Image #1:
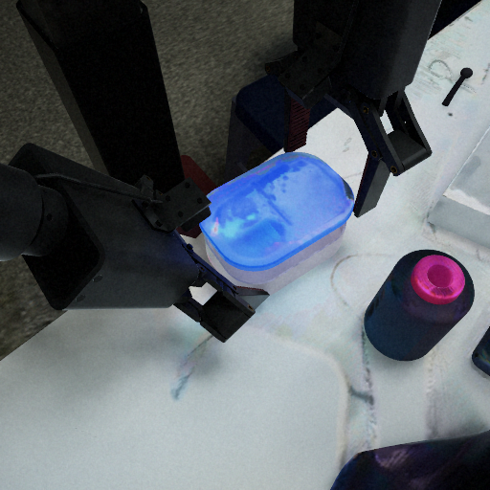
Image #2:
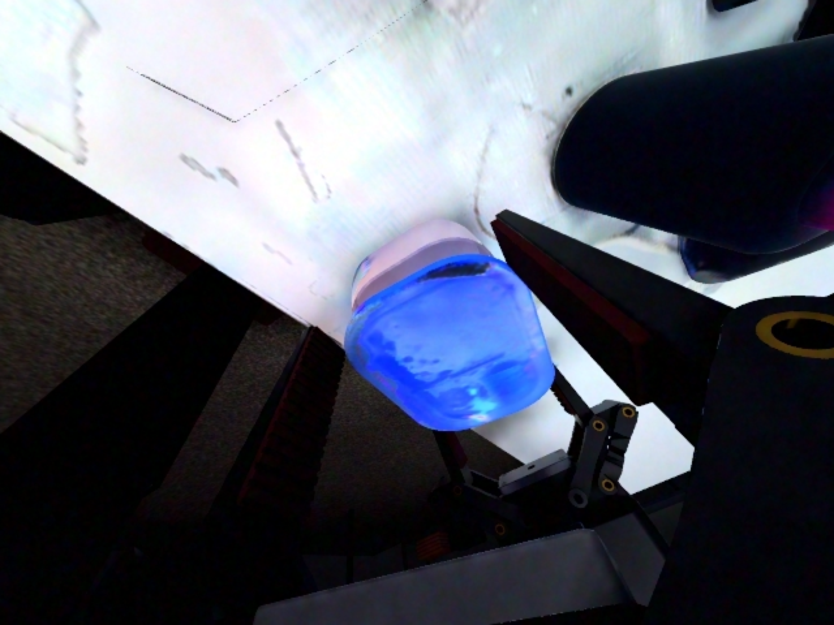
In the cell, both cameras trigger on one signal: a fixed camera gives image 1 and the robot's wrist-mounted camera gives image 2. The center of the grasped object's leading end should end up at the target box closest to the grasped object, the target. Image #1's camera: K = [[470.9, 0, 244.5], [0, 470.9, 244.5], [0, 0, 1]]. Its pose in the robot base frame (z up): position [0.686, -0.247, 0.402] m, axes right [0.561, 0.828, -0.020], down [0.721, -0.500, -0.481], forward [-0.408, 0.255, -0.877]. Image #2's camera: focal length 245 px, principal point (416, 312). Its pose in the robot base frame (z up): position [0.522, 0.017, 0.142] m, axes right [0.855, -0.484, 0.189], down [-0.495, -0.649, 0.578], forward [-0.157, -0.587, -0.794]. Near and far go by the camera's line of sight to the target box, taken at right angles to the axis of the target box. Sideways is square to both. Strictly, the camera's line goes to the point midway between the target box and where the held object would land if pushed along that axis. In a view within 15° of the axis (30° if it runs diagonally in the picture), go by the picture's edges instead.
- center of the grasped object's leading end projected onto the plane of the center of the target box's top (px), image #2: (447, 336)
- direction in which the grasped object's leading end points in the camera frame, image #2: [-0.10, -0.61, 0.79]
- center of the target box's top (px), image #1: (275, 223)
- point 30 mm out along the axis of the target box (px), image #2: (463, 369)
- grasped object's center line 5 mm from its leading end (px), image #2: (461, 370)
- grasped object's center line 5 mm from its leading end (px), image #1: (276, 205)
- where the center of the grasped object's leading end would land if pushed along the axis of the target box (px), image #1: (275, 223)
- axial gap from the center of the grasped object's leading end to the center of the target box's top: 24.7 mm
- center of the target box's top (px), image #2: (448, 335)
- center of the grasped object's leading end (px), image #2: (459, 363)
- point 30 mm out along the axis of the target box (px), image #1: (276, 206)
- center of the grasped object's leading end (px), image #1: (276, 208)

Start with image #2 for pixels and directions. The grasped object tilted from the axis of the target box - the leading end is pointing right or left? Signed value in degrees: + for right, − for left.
+5

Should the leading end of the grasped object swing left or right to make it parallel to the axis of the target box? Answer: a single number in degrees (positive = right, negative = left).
-5
